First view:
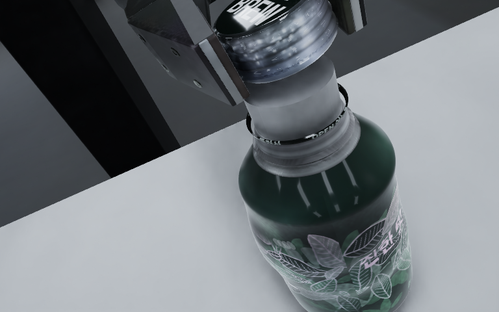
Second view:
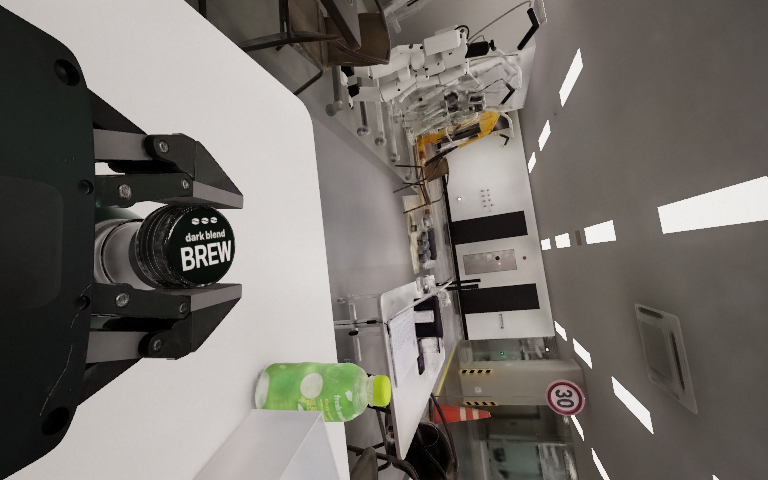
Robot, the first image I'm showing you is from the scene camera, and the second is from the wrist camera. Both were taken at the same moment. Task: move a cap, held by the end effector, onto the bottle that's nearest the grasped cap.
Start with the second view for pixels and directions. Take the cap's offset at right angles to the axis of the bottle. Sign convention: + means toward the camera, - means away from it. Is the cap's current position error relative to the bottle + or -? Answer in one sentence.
The error is +.

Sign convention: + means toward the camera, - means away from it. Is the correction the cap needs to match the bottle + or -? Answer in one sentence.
The correction is -.

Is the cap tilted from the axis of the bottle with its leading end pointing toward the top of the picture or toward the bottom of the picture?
up

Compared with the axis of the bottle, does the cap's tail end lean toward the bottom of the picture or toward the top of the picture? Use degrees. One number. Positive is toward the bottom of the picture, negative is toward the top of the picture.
+8

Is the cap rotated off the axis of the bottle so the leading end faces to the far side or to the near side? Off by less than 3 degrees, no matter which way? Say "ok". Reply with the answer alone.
ok

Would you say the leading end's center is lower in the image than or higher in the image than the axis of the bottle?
higher

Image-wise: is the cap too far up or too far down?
Too far up

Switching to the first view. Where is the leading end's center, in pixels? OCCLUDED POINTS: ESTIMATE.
[284, 49]

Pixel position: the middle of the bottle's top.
[286, 78]

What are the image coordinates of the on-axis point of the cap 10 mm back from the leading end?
[272, 23]

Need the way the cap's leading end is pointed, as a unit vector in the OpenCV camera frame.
[0.44, 0.66, 0.61]

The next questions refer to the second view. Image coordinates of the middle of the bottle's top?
[166, 254]

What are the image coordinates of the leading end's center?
[176, 245]

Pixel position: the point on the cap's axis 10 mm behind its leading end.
[192, 245]

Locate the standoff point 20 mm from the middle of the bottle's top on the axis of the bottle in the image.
[198, 248]

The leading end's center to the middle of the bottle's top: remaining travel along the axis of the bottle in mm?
9.2 mm

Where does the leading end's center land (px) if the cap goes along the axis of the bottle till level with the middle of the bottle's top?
[161, 248]

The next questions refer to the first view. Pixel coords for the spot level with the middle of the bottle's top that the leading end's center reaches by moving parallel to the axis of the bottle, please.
[291, 72]

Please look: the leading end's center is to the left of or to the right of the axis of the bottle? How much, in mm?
2.3 mm right
